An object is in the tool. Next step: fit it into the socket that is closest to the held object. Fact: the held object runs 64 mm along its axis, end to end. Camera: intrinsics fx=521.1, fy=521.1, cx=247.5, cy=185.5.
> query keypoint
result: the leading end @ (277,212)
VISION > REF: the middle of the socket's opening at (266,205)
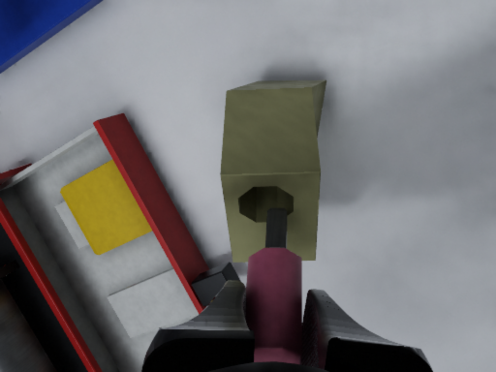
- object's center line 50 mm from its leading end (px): (273,323)
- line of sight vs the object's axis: 51 degrees
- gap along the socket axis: 0.2 mm
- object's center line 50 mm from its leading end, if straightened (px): (280,322)
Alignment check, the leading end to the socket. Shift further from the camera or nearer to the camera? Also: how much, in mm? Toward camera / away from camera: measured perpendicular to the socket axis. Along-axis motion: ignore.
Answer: nearer, 4.3 mm
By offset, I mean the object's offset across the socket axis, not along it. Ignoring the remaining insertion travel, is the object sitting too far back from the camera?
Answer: Yes.
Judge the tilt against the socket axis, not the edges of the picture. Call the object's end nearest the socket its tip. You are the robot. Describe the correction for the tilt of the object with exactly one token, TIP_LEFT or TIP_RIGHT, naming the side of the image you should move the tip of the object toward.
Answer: TIP_LEFT
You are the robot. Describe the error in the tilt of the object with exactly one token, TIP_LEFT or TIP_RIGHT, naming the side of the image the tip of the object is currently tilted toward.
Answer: TIP_RIGHT
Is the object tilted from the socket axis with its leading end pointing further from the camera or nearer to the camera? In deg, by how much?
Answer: nearer, 1 degree
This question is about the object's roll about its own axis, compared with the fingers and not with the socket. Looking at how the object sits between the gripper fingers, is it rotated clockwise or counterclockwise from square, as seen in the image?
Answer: Counterclockwise
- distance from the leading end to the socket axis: 6.4 mm
